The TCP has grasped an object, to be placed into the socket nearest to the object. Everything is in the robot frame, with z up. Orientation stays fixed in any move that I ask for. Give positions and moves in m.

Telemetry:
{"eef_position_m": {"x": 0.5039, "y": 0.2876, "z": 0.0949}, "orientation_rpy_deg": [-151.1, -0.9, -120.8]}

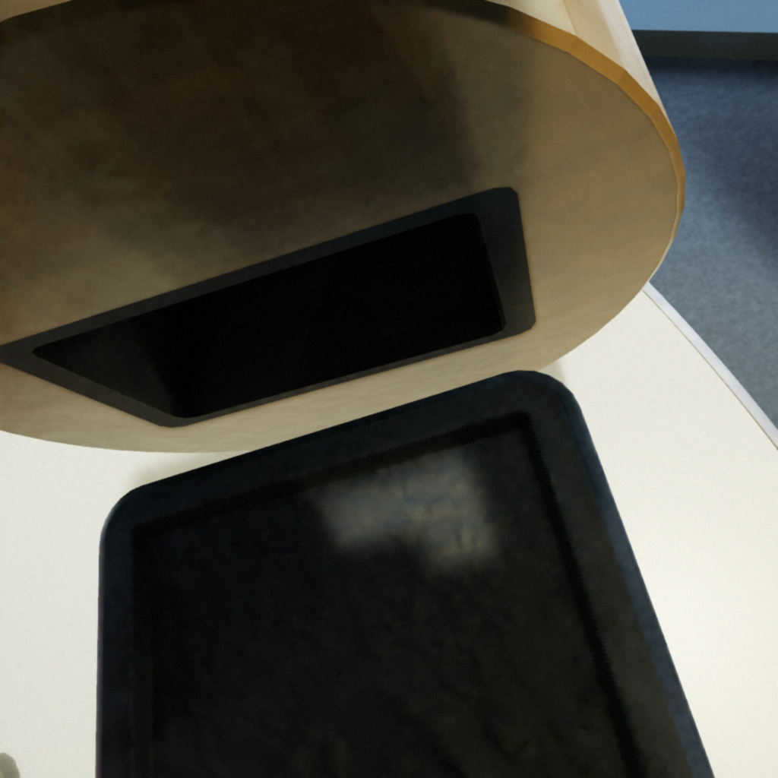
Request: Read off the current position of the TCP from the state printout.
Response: {"x": 0.5039, "y": 0.2876, "z": 0.0949}
